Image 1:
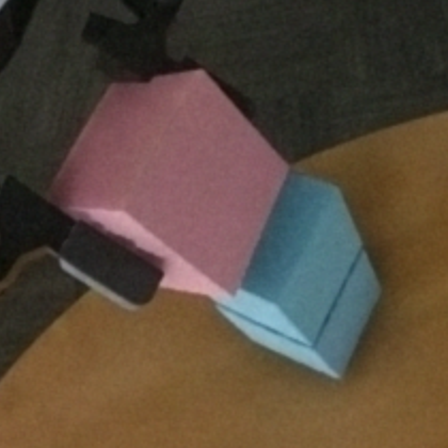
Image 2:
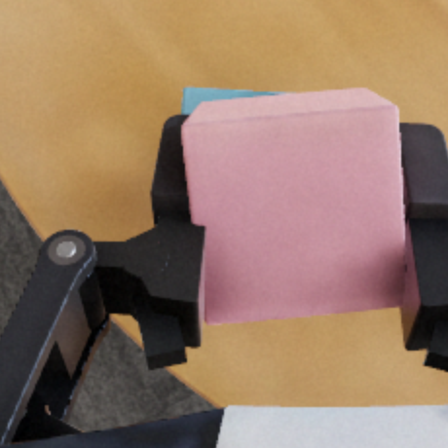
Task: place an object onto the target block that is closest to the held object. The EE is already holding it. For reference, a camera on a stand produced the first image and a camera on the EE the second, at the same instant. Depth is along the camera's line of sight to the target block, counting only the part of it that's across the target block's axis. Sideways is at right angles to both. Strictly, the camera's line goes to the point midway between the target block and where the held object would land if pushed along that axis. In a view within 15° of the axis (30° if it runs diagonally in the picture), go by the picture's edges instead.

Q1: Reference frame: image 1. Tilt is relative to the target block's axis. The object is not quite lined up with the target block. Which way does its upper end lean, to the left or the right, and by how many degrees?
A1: To the left, 9.3°
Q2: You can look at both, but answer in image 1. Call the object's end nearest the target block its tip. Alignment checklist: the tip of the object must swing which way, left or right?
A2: left
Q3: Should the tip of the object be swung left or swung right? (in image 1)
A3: It should be swung left.
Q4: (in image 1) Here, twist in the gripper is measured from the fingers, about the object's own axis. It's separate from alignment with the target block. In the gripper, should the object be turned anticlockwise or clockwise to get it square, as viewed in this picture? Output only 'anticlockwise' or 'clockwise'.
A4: clockwise
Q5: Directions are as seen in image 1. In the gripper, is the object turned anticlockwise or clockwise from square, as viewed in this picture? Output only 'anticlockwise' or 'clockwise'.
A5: anticlockwise
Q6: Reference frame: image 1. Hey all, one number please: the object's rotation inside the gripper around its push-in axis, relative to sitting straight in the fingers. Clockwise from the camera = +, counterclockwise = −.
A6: -8.0°
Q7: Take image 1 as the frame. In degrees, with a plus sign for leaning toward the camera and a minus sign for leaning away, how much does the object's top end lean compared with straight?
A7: -18.0°
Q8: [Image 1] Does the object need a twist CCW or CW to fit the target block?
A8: It needs an 8.7° twist CW.
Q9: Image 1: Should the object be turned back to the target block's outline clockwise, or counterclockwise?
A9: clockwise
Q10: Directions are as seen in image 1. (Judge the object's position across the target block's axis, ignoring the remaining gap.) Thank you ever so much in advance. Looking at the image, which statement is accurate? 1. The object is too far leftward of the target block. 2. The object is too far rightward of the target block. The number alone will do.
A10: 1
